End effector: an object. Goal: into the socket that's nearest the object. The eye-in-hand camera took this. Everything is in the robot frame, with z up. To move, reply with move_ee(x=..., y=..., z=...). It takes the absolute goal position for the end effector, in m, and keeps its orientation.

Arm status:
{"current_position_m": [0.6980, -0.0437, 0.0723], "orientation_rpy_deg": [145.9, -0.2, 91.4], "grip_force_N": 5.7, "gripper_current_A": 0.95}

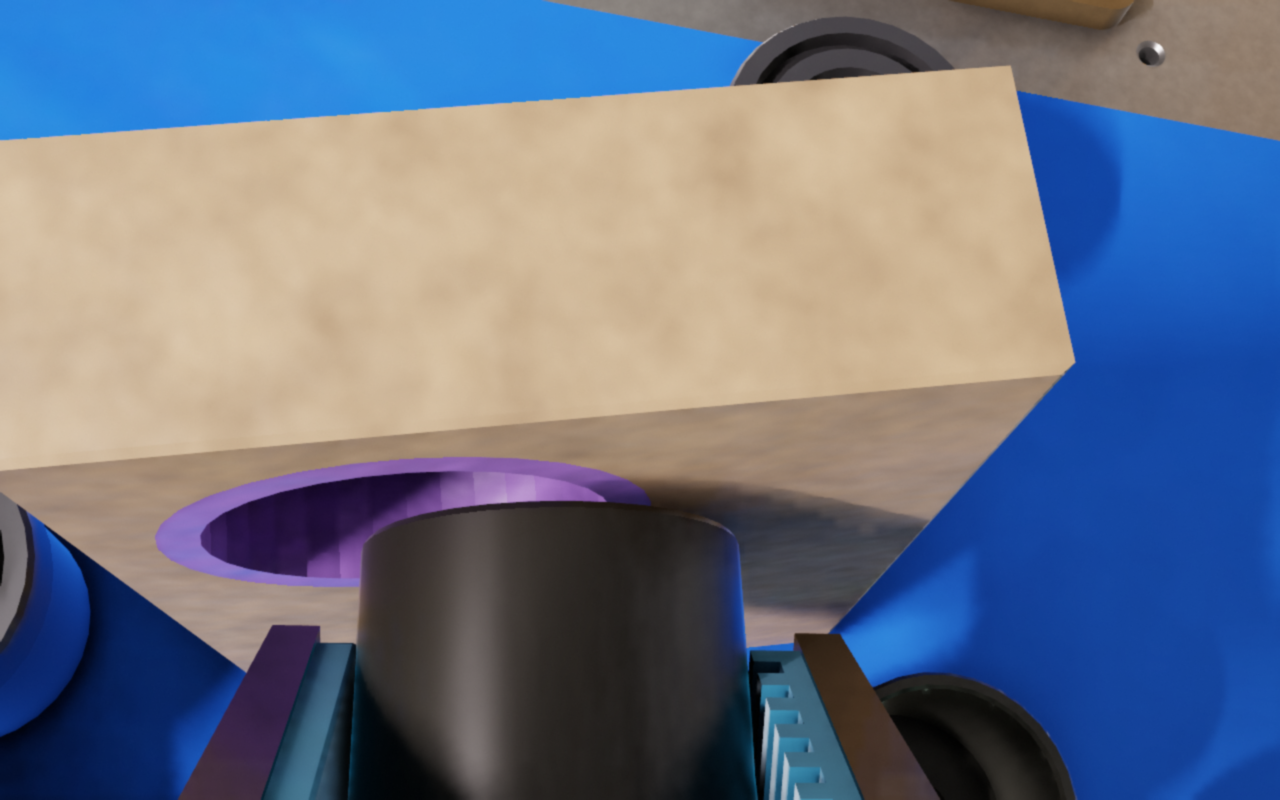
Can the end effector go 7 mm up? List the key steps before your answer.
Now at [0.6980, -0.0437, 0.0723]
Move by [0.0000, 0.0000, 0.0070]
x: 0.6980 + 0.0000 = 0.6980
y: -0.0437 + 0.0000 = -0.0437
z: 0.0723 + 0.0070 = 0.0793
So: move_ee(x=0.6980, y=-0.0437, z=0.0793)
